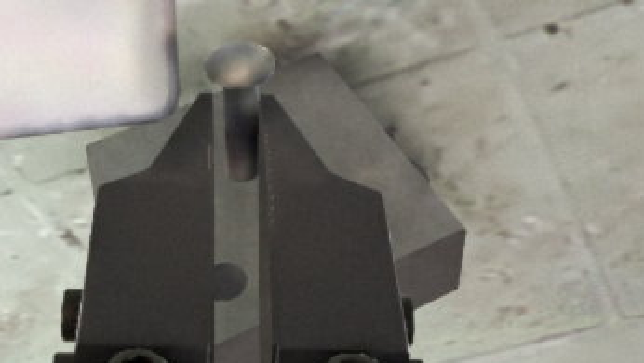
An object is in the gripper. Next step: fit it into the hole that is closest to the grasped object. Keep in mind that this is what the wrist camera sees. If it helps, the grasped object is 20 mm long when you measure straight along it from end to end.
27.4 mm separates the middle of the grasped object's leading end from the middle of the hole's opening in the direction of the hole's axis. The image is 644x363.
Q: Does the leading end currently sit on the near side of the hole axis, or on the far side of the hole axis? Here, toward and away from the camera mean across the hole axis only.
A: Near side
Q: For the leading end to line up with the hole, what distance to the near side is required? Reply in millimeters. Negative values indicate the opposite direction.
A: -1.6
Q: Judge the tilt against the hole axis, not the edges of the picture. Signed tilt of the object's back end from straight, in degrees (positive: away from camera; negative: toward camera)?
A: +9°
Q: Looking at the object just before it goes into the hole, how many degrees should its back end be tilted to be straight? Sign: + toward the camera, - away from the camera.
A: +9°
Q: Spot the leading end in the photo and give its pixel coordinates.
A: [243, 171]
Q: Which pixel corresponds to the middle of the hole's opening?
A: [224, 281]
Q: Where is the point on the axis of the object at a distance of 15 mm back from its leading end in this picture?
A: [240, 84]
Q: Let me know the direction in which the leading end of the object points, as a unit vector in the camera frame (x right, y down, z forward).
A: [0.02, 0.81, 0.58]
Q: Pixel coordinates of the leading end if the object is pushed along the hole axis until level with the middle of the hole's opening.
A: [248, 289]
